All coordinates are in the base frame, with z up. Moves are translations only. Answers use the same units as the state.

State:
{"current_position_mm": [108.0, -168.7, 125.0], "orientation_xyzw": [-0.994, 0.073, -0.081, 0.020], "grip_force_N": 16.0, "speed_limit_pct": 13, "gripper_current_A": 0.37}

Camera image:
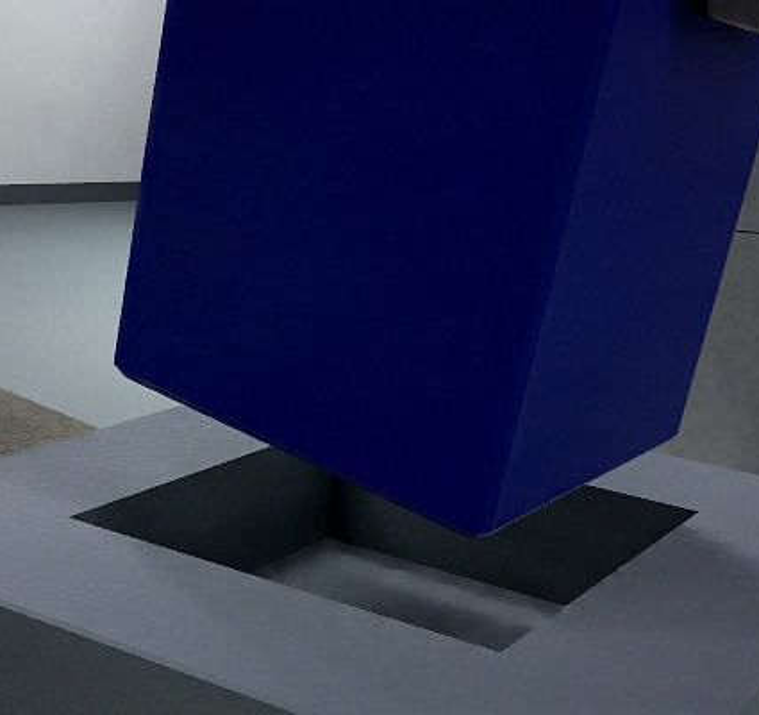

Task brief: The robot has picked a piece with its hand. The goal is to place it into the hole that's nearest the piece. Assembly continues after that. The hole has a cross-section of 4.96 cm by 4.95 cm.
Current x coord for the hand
108.0 mm
